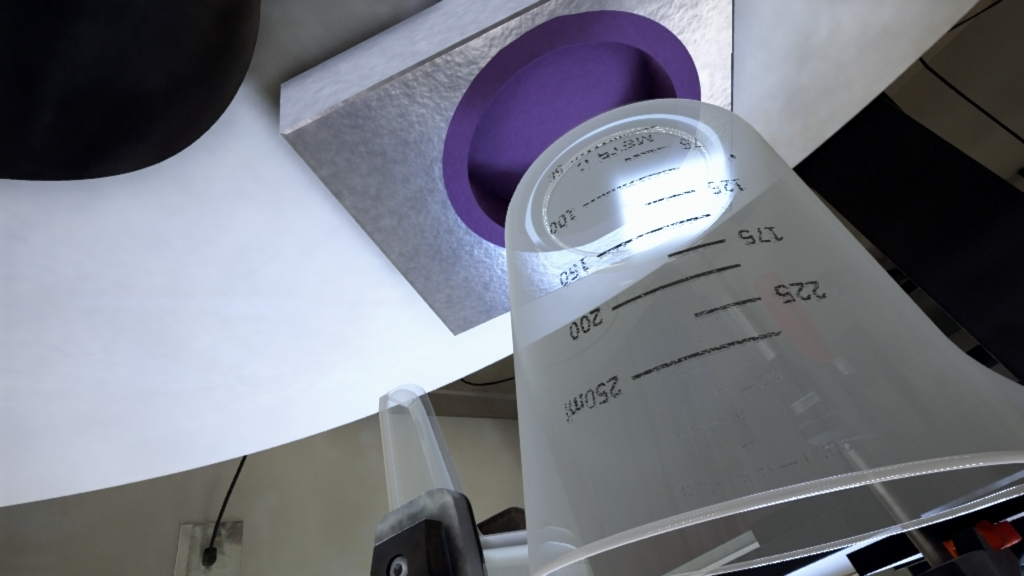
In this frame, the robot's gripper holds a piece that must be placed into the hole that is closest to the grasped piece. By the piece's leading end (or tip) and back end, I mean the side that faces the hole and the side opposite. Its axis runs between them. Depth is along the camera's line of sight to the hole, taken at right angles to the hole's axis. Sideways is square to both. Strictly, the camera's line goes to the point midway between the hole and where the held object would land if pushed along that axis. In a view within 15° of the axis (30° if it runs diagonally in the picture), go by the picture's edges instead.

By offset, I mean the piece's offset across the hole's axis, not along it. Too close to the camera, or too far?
Too close.
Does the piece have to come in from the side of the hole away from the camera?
No
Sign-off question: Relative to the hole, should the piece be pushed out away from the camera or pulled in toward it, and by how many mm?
Out away from the camera, 10 mm
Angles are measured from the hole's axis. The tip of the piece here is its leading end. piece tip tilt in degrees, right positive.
9
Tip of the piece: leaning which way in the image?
Right
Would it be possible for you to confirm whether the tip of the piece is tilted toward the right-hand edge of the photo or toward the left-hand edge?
It is tilted toward the right-hand edge.
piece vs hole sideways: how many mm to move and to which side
5 mm, left
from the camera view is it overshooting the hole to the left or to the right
to the right
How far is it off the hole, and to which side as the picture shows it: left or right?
5 mm to the right
